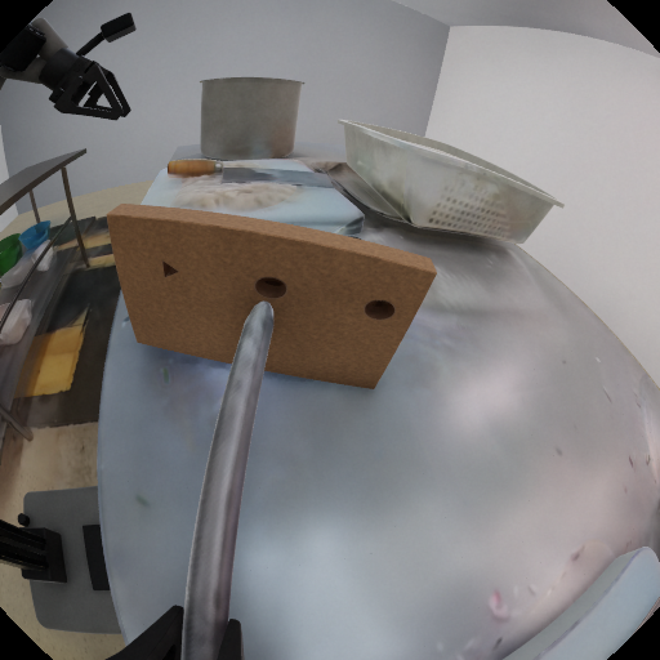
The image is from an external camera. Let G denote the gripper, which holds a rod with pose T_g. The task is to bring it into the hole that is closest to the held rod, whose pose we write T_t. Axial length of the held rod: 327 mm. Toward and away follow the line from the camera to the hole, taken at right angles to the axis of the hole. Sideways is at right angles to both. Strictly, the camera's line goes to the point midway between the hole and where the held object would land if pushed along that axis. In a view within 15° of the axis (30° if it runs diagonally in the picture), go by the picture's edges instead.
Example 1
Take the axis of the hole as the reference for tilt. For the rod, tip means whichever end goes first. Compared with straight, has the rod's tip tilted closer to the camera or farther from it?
Closer to the camera.
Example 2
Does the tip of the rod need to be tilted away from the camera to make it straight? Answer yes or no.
yes
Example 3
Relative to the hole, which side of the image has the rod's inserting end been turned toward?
Left
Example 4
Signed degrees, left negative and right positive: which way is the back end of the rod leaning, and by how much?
+2°
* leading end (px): (265, 303)
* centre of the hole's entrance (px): (270, 288)
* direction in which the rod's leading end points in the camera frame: [0.06, -0.78, 0.63]
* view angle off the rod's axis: 48 degrees
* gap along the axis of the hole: 13.6 mm
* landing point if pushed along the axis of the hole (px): (270, 288)
